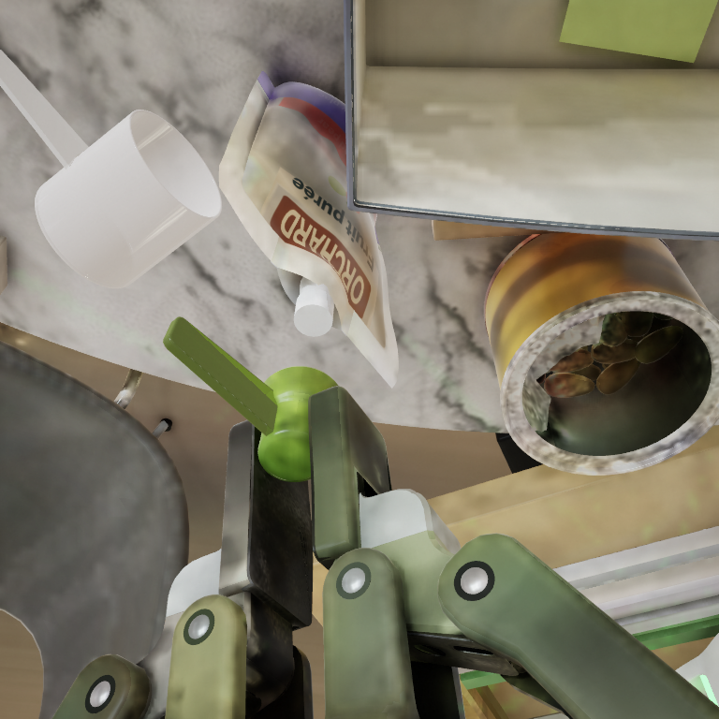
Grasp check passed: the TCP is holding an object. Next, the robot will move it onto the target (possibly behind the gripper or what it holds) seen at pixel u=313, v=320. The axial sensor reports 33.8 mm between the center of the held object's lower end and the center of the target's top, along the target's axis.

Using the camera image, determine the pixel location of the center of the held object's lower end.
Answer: (302, 395)

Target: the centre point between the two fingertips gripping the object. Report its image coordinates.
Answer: (310, 431)

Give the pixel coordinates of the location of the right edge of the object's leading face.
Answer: (342, 400)

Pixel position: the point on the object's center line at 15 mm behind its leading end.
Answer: (295, 440)

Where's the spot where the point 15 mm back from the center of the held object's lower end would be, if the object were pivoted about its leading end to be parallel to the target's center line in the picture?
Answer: (297, 445)

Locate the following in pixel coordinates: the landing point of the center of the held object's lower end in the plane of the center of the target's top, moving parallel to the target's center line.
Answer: (312, 307)

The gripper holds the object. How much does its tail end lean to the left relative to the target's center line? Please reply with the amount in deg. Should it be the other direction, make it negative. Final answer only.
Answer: 1

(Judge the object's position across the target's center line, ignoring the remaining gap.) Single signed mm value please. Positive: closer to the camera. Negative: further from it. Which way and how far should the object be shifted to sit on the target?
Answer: -3.9

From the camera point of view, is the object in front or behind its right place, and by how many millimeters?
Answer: In front, 3.9 mm

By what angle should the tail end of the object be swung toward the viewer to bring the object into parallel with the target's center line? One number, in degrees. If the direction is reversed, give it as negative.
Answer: -5

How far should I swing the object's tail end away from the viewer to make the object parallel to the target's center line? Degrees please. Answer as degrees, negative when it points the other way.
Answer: 5

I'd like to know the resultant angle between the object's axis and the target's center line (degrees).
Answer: 5
